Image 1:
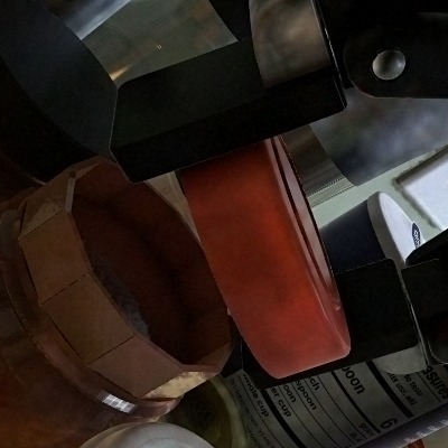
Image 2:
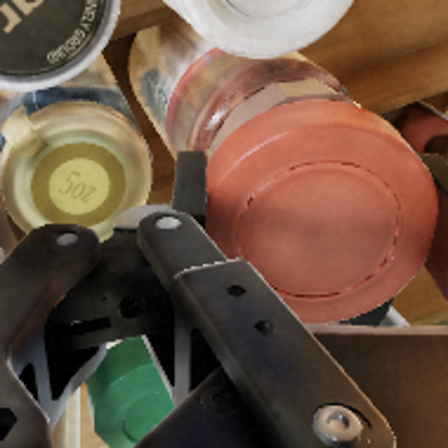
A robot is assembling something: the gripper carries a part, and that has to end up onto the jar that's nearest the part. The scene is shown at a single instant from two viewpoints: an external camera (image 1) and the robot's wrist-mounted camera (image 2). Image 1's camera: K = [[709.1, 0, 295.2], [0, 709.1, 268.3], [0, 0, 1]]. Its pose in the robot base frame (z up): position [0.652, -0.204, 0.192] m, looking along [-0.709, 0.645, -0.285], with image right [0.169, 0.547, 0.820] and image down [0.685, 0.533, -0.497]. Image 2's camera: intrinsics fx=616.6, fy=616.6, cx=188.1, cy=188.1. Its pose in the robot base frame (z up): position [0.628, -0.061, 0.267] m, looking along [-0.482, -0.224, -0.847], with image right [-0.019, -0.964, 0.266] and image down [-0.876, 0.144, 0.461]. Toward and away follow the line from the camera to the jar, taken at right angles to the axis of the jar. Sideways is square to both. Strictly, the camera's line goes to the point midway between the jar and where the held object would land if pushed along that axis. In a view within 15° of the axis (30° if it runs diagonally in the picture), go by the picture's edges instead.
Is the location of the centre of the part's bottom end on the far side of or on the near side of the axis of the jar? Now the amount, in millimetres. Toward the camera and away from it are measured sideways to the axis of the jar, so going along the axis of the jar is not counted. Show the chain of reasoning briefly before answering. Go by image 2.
Image 2: leading end at (307, 203), jar at (302, 178)
Image 1: leading end at (233, 243), jar at (159, 262)
Let g be the gap along the axis, d the offset away from image 2's camera, and s the offset to the right in image 2
s ≈ -3.3 mm
In image 2 it looks 5.5 mm out along the axis: 0.61 g + 0.79 d + 0.01 s = 5.5
In image 1 it looks 13.8 mm out along the axis: 0.9 g + 0.11 d - 0.42 s = 13.8
Solving: g = 14.3 mm, d = -4.0 mm
Final answer: 4.0 mm to the near side
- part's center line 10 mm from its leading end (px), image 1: (281, 225)
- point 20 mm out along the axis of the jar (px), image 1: (240, 209)
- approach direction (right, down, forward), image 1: [-0.82, 0.50, 0.28]
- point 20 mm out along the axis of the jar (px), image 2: (336, 214)
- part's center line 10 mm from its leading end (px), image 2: (314, 224)
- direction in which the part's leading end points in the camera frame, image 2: [0.00, -0.48, 0.88]
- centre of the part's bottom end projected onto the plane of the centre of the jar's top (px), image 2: (284, 177)
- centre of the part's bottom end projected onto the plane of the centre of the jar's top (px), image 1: (176, 279)

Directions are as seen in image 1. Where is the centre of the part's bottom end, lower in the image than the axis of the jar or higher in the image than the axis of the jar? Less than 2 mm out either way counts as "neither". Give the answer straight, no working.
lower

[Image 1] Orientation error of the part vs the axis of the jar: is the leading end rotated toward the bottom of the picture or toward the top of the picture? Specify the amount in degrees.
12° up
